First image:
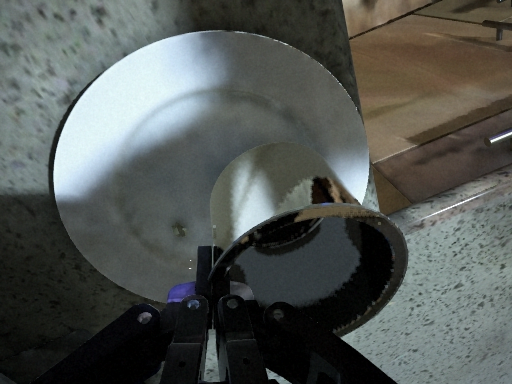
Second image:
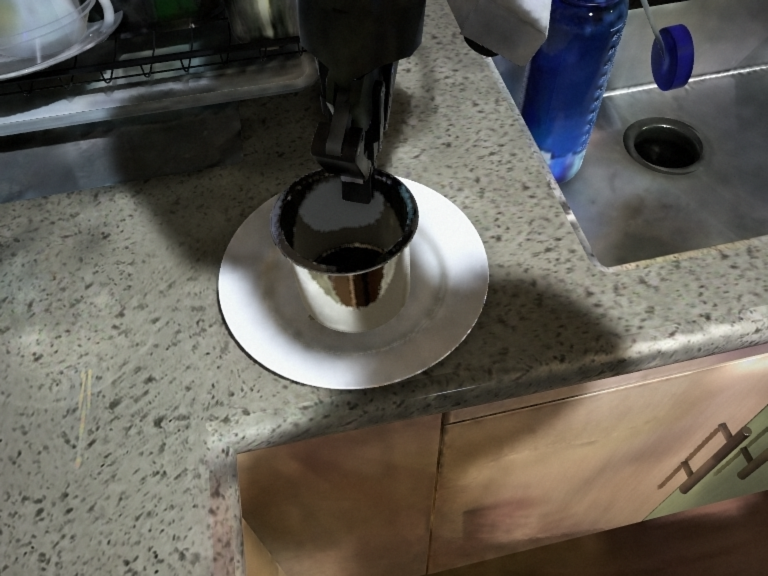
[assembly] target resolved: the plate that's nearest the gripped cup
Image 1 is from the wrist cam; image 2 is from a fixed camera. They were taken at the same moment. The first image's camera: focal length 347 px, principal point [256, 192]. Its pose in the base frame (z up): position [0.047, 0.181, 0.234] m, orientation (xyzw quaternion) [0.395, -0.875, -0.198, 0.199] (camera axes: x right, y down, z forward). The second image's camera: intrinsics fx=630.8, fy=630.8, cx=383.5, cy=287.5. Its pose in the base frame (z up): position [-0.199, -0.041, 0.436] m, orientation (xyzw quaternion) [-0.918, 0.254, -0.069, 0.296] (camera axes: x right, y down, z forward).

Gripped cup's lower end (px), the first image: [272, 197]
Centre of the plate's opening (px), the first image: [224, 202]
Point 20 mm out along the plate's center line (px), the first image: [227, 217]
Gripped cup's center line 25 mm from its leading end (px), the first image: [282, 219]
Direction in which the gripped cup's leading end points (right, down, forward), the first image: [-0.19, -0.53, 0.83]
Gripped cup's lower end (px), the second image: [355, 287]
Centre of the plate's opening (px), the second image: [350, 266]
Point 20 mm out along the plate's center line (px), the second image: [348, 251]
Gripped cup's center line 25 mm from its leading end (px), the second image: [352, 267]
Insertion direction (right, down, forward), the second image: [0.02, 0.58, 0.81]
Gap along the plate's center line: 17.2 mm
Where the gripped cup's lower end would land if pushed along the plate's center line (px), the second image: [356, 299]
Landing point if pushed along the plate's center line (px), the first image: [267, 185]
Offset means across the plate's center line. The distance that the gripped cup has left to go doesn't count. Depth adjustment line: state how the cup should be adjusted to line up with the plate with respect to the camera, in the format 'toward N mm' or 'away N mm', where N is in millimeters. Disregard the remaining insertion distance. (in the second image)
away 33.3 mm
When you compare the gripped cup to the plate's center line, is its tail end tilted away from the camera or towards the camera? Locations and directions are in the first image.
Away
